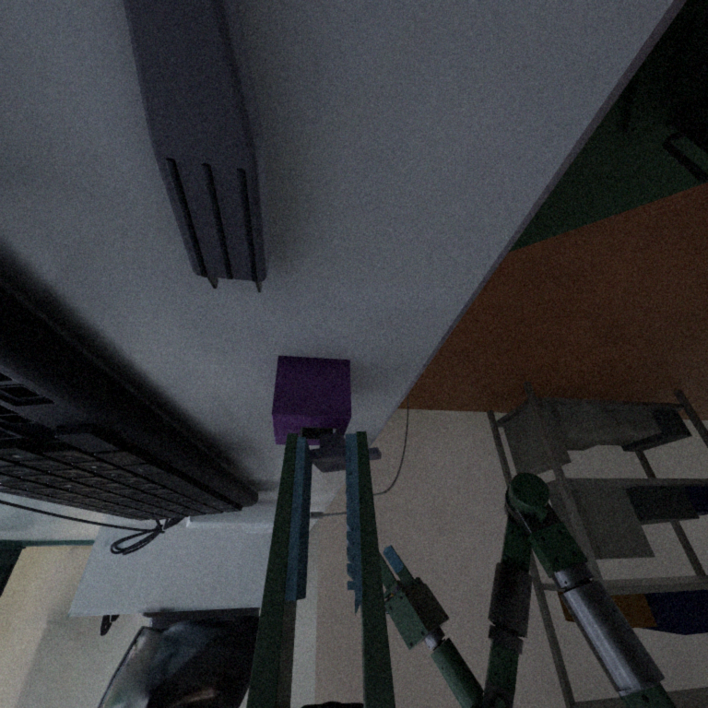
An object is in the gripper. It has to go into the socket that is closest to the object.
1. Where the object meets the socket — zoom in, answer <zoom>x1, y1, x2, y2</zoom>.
<zoom>270, 370, 400, 500</zoom>
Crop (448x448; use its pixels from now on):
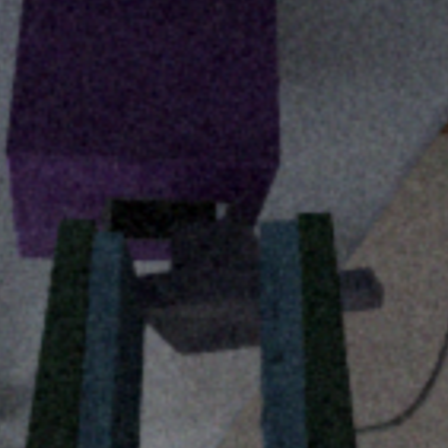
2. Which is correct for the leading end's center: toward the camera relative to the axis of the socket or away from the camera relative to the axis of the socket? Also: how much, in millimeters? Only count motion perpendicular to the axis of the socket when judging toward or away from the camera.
0 mm
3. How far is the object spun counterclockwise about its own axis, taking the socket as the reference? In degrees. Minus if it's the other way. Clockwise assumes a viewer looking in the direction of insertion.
24
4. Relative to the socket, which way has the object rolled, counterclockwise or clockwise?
Counterclockwise
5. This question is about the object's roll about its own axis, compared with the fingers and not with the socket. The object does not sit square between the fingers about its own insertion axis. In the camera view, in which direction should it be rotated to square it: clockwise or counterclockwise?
Clockwise
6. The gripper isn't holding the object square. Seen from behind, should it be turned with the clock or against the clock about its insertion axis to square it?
It should be turned with the clock.
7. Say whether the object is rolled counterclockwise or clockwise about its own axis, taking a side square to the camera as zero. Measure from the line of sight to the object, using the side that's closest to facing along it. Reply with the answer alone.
Counterclockwise
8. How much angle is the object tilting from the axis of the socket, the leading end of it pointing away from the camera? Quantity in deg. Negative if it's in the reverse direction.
6
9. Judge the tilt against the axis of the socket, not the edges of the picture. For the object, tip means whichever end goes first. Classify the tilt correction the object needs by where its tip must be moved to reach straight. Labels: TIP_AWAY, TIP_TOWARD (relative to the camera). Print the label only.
TIP_TOWARD
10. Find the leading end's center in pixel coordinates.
(217, 235)
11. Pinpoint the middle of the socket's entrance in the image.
(166, 220)
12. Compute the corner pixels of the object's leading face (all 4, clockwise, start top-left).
(171, 225), (241, 215), (262, 245), (195, 254)
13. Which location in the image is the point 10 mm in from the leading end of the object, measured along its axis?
(216, 316)
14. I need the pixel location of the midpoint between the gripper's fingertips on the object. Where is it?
(202, 266)
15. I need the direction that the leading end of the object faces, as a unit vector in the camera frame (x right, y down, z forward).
[-0.03, -0.78, 0.63]
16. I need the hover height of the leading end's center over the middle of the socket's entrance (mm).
2 mm
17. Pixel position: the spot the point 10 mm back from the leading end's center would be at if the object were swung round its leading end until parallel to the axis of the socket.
(217, 319)
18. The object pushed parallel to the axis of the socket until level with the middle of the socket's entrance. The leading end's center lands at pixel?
(217, 220)
